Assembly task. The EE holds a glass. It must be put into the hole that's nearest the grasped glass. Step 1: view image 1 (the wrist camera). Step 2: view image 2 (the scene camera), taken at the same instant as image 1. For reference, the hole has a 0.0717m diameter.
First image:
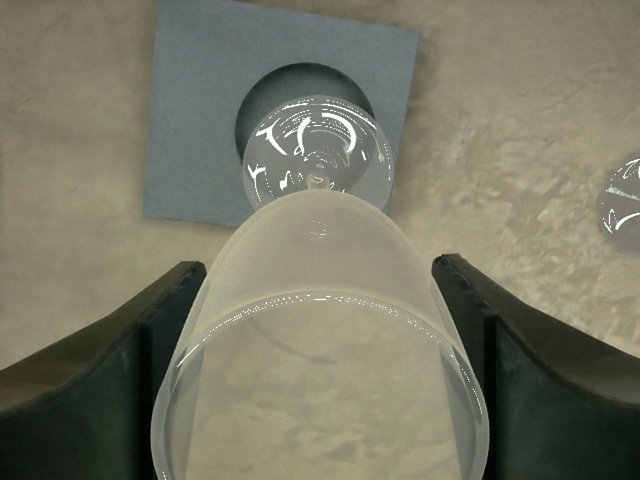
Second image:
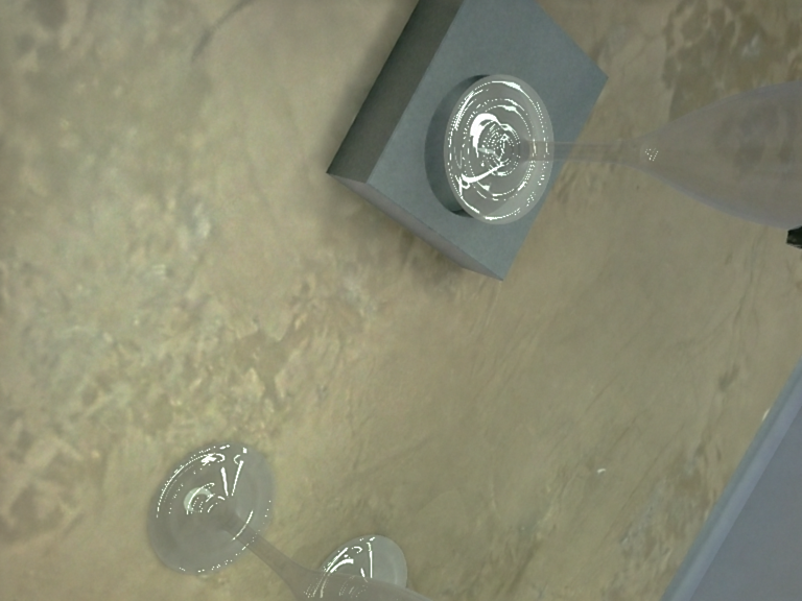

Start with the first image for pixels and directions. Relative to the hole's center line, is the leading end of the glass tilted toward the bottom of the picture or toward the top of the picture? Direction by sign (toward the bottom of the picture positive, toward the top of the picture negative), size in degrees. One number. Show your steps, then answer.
Leading end at (318, 171)
50 mm back along its center line: (317, 197)
If it were straight, that would be at (333, 194)
The difference has a component of 3.1 px toward the bottom of the picture
At about 2.48 px/mm, that's 3.1 / 2.48 = 1.2 mm
Its back end leans asin(1.2 / 50) = 1° that way, so its leading end points toward the top of the picture
Final answer: -1
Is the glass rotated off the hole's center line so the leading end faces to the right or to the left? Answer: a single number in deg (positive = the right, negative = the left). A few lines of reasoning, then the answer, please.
Leading end at (318, 171)
50 mm back along its center line: (317, 197)
If it were straight, that would be at (333, 194)
The difference has a component of 15.5 px to the left
At about 2.51 px/mm, that's 15.5 / 2.51 = 6.2 mm
Its back end leans asin(6.2 / 50) = 7° that way, so its leading end points to the right
Final answer: 7
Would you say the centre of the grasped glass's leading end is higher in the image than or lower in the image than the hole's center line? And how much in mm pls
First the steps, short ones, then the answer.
Leading end at (318, 171), hole at (306, 136)
Gap along the axis ≈ 26.9 mm
Pushed straight in, it lands at (311, 161)
Its miss has a component of 25.4 px toward the bottom of the picture
Scale that way ≈ 1.98 px/mm
Offset = 25.4 / 1.98 = 12.8 mm
Final answer: lower, 12.8 mm
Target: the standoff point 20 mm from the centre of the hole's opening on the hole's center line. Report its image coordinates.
(310, 141)
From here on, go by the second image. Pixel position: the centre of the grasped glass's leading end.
(497, 150)
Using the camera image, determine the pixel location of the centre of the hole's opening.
(480, 147)
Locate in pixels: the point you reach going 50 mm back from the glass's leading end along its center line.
(577, 151)
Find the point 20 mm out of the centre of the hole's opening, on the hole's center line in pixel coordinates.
(507, 152)
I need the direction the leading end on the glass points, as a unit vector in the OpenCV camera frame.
[-0.63, -0.12, 0.77]
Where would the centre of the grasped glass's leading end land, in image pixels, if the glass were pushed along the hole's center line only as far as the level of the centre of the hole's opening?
(461, 143)
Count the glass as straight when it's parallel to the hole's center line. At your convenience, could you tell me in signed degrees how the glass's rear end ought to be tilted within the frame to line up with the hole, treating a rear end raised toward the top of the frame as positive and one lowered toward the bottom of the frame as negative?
-7°
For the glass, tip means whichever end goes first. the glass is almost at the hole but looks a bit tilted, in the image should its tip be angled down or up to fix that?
its tip should be angled up.
